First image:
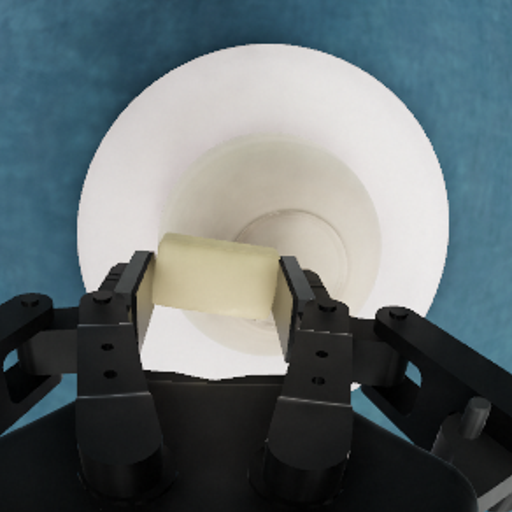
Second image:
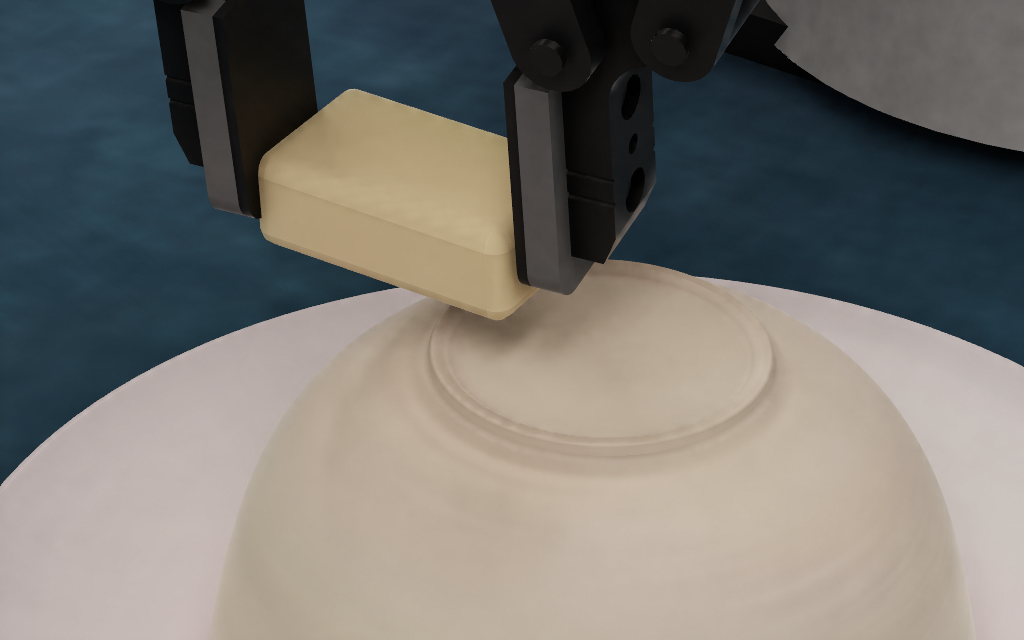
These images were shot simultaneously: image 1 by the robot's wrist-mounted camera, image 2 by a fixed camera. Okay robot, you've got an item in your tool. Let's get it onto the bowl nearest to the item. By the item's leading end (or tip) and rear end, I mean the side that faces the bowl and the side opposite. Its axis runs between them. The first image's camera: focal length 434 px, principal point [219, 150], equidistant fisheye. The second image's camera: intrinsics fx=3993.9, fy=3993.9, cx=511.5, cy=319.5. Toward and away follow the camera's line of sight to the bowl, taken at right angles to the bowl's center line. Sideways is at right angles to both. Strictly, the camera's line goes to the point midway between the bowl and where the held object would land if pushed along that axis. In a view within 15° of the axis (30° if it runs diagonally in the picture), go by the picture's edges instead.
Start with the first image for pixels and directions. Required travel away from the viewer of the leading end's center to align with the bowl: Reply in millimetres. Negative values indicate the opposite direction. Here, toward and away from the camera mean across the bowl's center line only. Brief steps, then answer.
The first image: leading end at [215, 269], bowl at [287, 271]
The second image: leading end at [425, 245], bowl at [599, 353]
Let g be the gap along the axis, d the offset away from the first image's camera, and s the offset to the right in the first image
s ≈ -25.7 mm
In the first image it looks -15.6 mm out along the axis: 0.32 g + 0.92 d + 0.22 s = -15.6
In the second image it looks 14.8 mm out along the axis: 0.84 g - 0.54 d = 14.8
Solving: g = 8.7 mm, d = -13.8 mm
So: 13.8
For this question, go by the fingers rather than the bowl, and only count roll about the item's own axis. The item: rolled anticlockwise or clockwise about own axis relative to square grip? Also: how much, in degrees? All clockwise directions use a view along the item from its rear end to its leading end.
clockwise, 7°
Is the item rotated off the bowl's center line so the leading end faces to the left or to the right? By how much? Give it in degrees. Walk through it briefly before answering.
Leading end at [215, 269]
10 mm back along its center line: [215, 278]
If it were straight, that would be at [215, 276]
The difference has a component of 1.1 px to the left
At about 2.85 px/mm, that's 1.1 / 2.85 = 0.4 mm
Its rear end leans asin(0.4 / 10) = 2° that way, so its leading end points to the right
So: right, 2°
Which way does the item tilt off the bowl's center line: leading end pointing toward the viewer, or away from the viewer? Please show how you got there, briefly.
Leading end at [215, 269]
10 mm back along its center line: [215, 278]
If it were straight, that would be at [215, 276]
The difference has a component of 1.8 px away from the viewer
At about 2.73 px/mm, that's 1.8 / 2.73 = 0.7 mm
Its rear end leans asin(0.7 / 10) = 4° that way, so its leading end points toward the viewer
So: toward
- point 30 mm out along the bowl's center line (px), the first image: [303, 294]
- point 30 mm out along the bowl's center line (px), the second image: [604, 171]
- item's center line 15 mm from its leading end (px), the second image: [421, 159]
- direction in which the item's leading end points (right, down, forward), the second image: [0.03, 0.81, 0.59]
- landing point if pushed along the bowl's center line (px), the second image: [425, 296]
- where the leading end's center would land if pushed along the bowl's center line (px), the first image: [214, 263]
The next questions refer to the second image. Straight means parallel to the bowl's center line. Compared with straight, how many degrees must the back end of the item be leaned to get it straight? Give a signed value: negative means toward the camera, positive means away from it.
+4°
